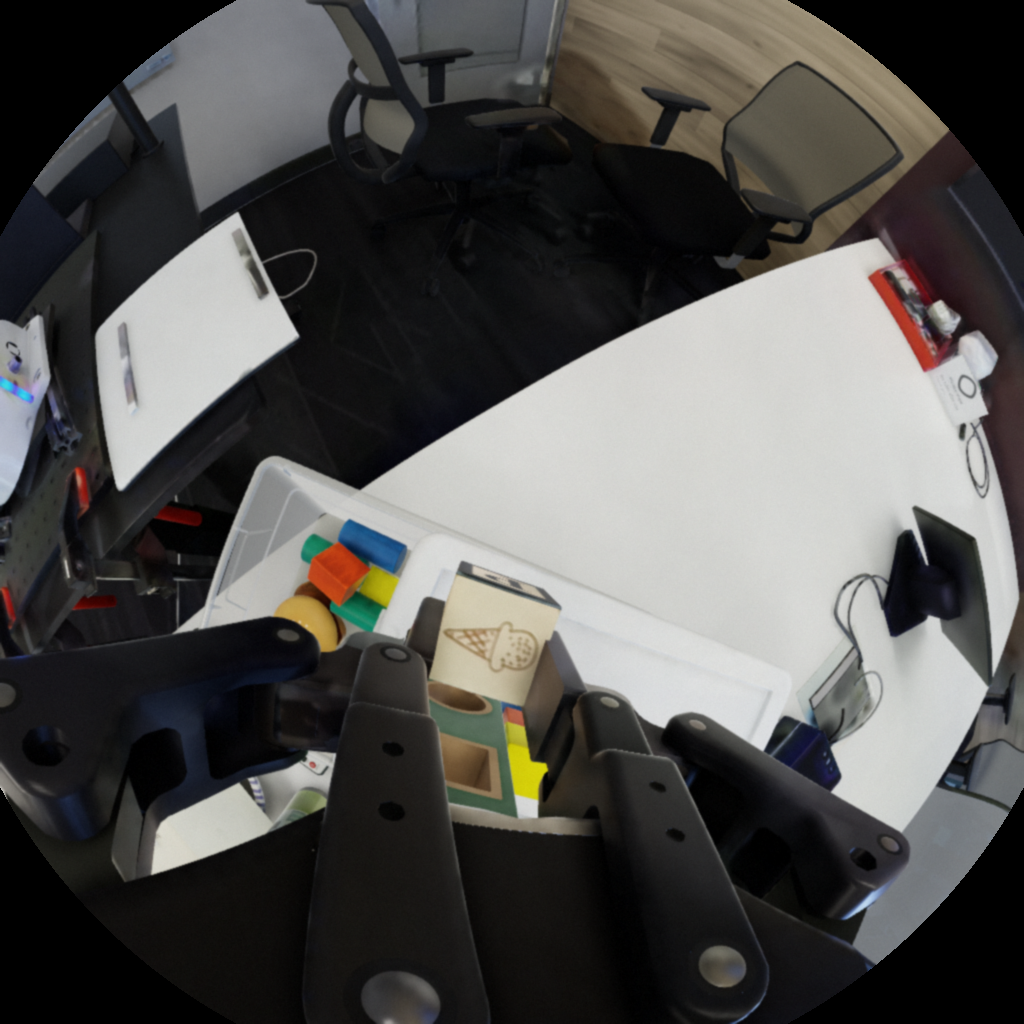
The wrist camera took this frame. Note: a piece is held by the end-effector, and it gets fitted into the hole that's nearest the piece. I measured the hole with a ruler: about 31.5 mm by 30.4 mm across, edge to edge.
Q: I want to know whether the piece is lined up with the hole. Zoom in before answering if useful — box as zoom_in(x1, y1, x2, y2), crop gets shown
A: zoom_in(310, 550, 700, 940)
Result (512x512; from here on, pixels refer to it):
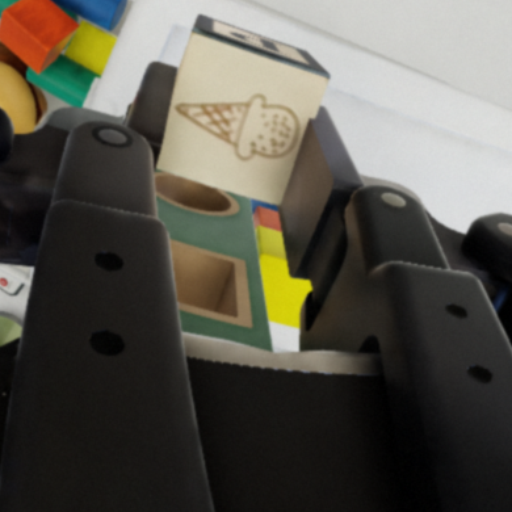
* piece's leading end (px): (213, 164)
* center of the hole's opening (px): (175, 270)
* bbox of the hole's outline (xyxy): [102, 228, 237, 317]
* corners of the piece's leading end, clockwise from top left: (159, 125), (267, 160), (280, 208), (145, 166)
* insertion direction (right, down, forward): [-0.31, 0.94, -0.15]
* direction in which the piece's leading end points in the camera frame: [-0.34, 0.94, -0.05]
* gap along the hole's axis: 31.5 mm
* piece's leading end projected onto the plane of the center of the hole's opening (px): (176, 276)
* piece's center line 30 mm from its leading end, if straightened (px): (253, 42)
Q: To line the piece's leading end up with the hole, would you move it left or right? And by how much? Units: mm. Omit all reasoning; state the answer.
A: left, 0.5 mm
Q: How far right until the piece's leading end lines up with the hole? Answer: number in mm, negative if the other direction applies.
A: -0.5
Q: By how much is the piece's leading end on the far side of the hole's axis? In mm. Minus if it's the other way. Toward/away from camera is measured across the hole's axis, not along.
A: -2.8
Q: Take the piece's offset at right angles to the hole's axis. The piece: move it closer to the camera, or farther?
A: Farther
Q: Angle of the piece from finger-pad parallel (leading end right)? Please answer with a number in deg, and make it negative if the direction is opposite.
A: -3
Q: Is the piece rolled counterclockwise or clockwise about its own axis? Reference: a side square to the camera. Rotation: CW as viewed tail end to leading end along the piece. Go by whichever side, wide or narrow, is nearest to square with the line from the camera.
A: counterclockwise
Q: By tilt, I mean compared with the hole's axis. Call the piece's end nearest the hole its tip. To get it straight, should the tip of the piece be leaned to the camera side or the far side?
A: Lean it 6° to the camera side.
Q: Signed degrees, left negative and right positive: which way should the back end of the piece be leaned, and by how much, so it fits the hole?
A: -2°
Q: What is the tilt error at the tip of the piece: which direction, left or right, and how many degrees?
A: Left, 2°
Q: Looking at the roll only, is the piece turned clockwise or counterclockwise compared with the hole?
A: counterclockwise
